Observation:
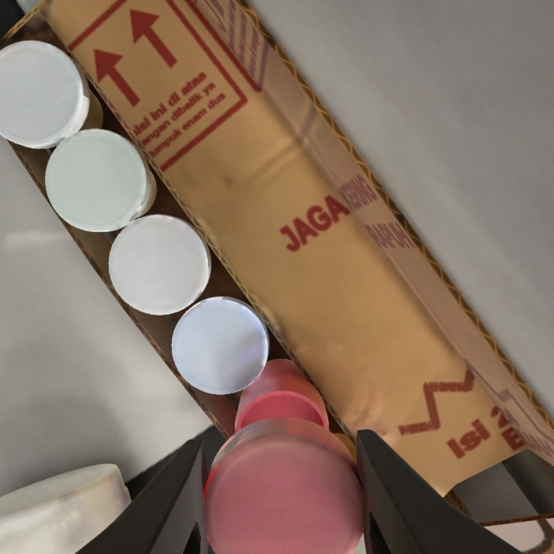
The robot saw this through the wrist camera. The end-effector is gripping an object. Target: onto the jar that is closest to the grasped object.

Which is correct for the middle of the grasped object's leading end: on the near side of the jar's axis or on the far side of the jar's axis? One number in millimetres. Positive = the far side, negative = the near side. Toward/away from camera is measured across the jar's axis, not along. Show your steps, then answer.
Leading end at (283, 490), jar at (282, 437)
Gap along the axis ≈ 37.2 mm
Pushed straight on, it lands at (282, 429)
Its miss has a component of 8.7 px to the near side
Scale that way ≈ 3.77 px/mm
Offset = 8.7 / 3.77 = 2.3 mm
Answer: -2.3
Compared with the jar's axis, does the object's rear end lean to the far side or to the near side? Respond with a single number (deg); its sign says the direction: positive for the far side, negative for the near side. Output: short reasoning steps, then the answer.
Leading end at (283, 490)
10 mm back along its center line: (284, 517)
If it were straight, that would be at (284, 514)
The difference has a component of 3.3 px to the far side
At about 5.41 px/mm, that's 3.3 / 5.41 = 0.6 mm
Its rear end leans asin(0.6 / 10) = 3° that way, so its leading end points to the near side
Answer: 3
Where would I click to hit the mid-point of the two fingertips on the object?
(281, 459)
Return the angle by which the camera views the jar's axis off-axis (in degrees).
19°
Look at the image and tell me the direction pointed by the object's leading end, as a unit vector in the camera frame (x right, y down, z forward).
[-0.01, -0.11, 0.99]
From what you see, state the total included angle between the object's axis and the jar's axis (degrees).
3°
